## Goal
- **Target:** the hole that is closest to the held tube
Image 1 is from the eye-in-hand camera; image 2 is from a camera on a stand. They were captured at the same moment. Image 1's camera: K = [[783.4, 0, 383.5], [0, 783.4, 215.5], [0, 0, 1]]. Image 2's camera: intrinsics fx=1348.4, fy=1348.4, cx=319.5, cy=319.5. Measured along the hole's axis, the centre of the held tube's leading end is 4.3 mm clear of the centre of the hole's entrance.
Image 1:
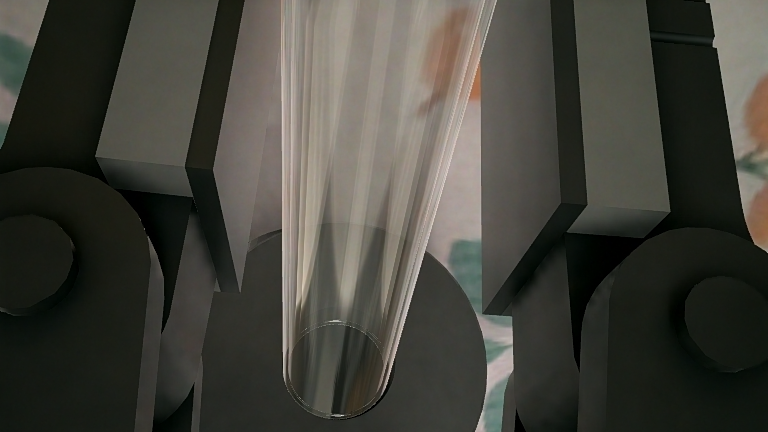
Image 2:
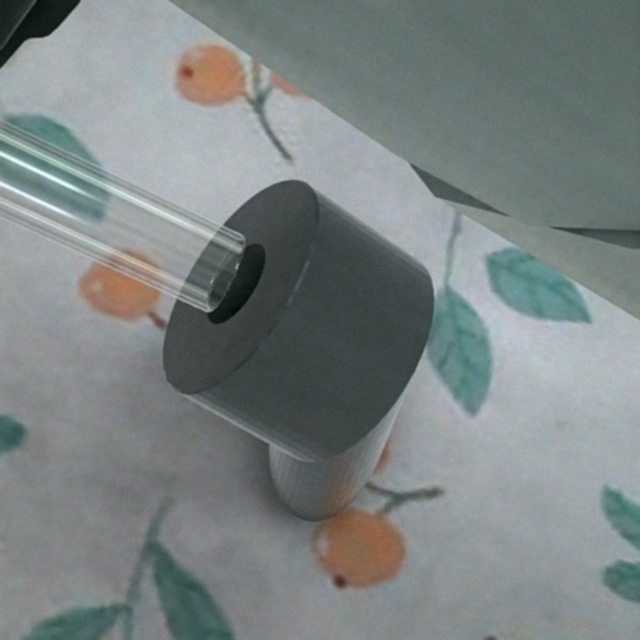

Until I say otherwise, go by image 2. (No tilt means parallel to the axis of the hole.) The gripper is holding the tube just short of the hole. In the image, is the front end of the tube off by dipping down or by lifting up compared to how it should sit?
up
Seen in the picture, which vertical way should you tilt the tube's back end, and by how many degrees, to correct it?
Up, 7°
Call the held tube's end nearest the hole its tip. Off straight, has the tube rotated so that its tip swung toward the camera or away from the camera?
Toward the camera
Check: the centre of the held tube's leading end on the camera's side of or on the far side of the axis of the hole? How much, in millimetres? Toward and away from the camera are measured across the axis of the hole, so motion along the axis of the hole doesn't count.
camera's side, 2.0 mm
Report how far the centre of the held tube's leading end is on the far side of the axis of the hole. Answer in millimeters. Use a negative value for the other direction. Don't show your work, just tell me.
-2.0
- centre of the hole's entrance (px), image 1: [339, 361]
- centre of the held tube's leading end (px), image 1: [336, 368]
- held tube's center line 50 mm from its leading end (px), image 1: [356, 220]
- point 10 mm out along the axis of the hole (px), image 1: [341, 351]
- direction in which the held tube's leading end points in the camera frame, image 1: [-0.10, 0.55, 0.83]
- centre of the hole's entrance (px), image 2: [235, 283]
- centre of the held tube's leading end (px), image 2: [225, 274]
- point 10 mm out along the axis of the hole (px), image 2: [202, 262]
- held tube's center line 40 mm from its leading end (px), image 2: [67, 200]
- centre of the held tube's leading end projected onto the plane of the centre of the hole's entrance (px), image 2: [240, 283]
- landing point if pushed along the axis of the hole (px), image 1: [335, 372]
